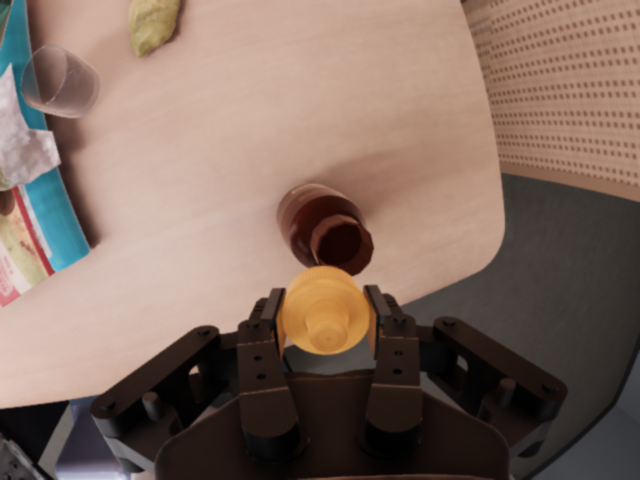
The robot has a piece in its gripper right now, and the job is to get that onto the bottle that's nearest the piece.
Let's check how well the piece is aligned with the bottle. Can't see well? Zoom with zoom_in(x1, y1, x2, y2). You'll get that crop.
zoom_in(190, 180, 400, 390)
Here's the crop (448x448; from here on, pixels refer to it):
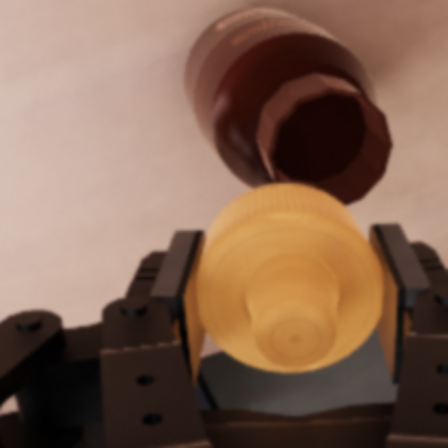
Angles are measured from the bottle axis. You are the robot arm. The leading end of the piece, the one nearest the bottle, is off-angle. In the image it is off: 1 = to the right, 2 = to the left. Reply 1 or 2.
1
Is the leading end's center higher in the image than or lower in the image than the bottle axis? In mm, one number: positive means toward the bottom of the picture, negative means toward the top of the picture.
17.0
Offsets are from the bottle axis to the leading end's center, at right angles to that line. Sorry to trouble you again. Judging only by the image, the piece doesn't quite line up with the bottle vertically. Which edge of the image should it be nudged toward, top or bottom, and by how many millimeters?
Top, 17.0 mm
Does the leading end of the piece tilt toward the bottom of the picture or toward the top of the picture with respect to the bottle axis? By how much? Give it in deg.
1 degree up
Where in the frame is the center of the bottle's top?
(331, 150)
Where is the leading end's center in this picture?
(284, 254)
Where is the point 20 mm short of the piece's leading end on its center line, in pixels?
(286, 299)
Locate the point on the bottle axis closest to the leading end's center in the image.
(360, 183)
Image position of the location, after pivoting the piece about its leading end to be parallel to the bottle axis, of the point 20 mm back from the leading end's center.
(303, 296)
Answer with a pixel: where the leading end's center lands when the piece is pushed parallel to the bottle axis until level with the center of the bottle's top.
(266, 213)
